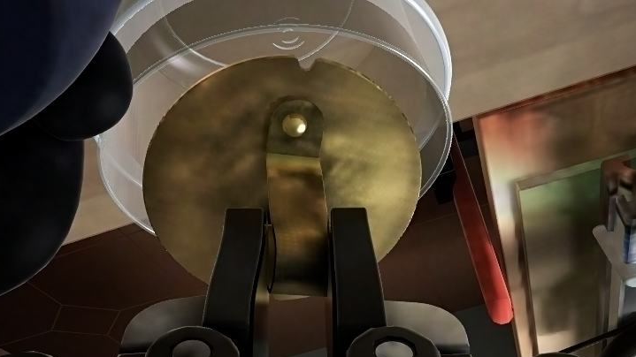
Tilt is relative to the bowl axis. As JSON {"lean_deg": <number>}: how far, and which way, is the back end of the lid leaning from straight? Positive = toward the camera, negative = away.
{"lean_deg": 24}

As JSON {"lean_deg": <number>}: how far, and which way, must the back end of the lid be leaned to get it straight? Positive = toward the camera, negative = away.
{"lean_deg": -24}

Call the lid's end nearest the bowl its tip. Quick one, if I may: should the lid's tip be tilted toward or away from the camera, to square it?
Toward

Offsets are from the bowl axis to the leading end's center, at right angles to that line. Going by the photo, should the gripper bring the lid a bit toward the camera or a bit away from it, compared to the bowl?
A bit away from the camera, 13.6 mm.

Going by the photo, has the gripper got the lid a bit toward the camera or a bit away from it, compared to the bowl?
A bit toward the camera, 13.6 mm.
